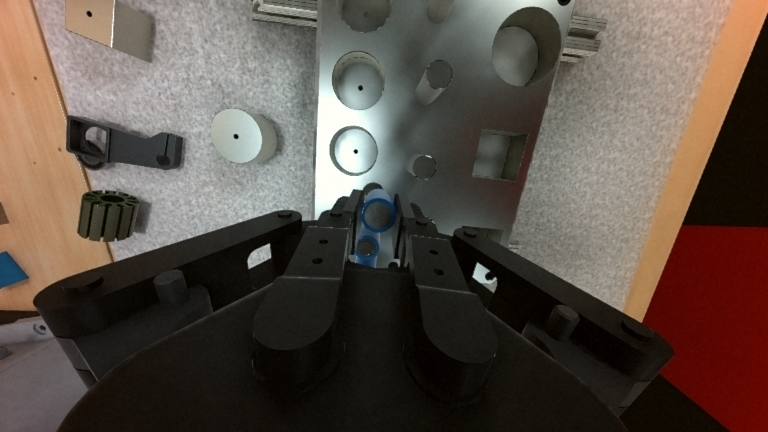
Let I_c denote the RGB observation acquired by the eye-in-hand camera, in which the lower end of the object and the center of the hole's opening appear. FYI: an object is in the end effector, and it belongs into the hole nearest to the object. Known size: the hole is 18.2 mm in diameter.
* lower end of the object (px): [377, 200]
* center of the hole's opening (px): [373, 193]
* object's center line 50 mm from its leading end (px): [378, 211]
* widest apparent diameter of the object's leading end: 23 px
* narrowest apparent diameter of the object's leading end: 23 px
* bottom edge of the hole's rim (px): [373, 204]
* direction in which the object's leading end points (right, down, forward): [-0.03, -0.19, 0.98]
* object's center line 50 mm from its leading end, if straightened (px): [375, 218]
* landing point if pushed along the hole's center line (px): [378, 195]
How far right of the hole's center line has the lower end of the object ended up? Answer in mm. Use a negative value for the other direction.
4.3
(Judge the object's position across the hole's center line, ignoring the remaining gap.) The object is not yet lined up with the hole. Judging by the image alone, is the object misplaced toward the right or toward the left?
Toward the right
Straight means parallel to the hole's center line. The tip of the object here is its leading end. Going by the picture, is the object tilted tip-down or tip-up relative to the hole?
tip-down
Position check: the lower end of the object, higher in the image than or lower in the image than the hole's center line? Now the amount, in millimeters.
lower, 2.0 mm
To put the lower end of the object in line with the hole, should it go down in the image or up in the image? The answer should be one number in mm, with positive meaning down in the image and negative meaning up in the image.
-2.0
